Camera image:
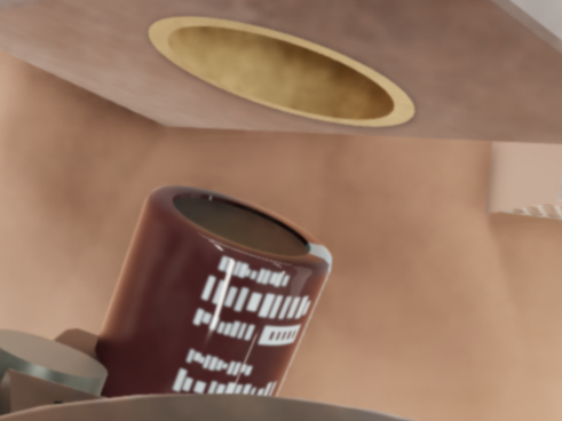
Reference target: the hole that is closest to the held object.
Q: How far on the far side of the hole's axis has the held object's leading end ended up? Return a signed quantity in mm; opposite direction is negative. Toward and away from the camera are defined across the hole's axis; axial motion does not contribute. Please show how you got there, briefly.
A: Leading end at [242, 222], hole at [279, 76]
Gap along the axis ≈ 24.4 mm
Pushed straight in, it lands at [287, 82]
Its miss has a component of 3.1 px away from the camera
Scale that way ≈ 1.59 px/mm
Offset = 3.1 / 1.59 = 1.9 mm
Final answer: 1.9
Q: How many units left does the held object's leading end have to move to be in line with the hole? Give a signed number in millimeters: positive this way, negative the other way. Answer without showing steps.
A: 1.7
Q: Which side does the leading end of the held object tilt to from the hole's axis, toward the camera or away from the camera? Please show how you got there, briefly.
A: If it were straight, the held object would be seen about 84° from end-on
It's seen about 105° from end-on
Its tail end leans 105 - 84 = 21° away from the camera, so its leading end points toward the camera
Final answer: Toward
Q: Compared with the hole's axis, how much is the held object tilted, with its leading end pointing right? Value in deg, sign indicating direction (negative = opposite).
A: 3
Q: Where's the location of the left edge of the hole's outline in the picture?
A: [167, 41]
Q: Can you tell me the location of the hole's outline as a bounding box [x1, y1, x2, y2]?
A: [167, 26, 393, 119]
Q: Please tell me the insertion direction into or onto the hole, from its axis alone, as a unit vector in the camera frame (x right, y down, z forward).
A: [0.31, -0.95, 0.03]
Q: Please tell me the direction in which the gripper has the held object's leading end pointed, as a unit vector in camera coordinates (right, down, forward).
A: [0.32, -0.89, -0.33]
